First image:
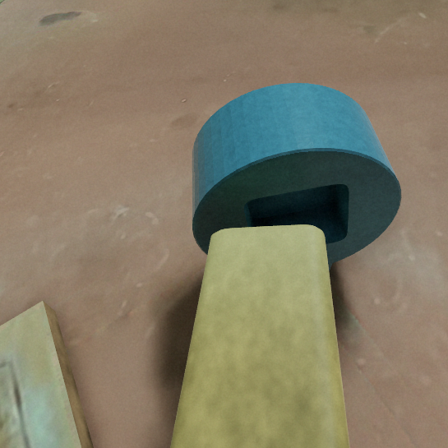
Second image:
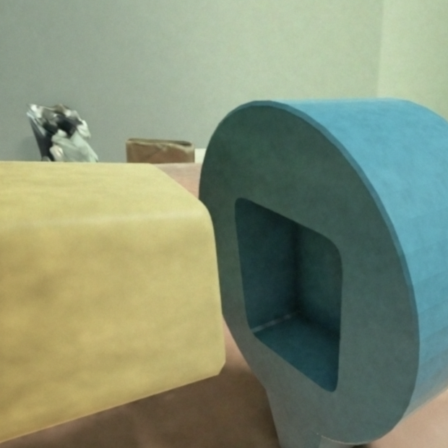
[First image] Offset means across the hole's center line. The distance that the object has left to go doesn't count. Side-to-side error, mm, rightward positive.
-11.8 mm
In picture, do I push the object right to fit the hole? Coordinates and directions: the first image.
Yes
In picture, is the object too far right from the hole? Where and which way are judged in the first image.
No
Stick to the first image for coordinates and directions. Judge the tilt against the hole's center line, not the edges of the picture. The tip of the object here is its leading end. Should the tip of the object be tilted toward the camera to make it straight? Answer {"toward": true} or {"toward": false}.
{"toward": true}
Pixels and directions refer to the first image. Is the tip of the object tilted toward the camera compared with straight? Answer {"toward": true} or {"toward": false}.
{"toward": false}
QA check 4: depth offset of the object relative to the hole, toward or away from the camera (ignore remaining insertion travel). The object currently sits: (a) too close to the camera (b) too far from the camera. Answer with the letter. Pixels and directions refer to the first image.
a
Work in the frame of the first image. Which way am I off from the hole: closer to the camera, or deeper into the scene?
Closer to the camera.
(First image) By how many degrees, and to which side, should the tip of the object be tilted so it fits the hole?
9° to the left
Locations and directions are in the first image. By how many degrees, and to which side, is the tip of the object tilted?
9° to the right
